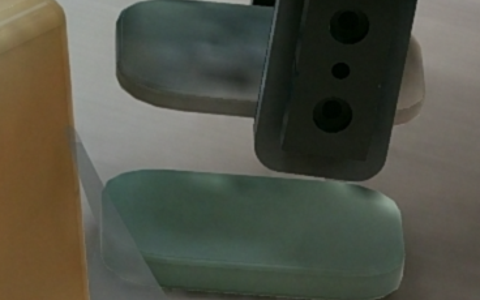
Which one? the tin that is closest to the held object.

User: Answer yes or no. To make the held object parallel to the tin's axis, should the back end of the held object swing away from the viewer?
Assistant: yes
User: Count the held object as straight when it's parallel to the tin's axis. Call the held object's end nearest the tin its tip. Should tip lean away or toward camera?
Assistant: toward
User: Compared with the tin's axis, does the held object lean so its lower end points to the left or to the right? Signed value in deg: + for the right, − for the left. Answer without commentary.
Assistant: -1.0
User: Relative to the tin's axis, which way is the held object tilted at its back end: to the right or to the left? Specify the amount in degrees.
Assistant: 1.0 deg right
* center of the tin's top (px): [253, 218]
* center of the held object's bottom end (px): [269, 72]
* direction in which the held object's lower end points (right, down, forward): [-0.12, 0.89, 0.44]
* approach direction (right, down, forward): [-0.11, 0.91, 0.39]
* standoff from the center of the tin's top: 27.6 mm
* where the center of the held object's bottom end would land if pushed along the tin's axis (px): [254, 218]
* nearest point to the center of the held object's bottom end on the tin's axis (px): [268, 71]
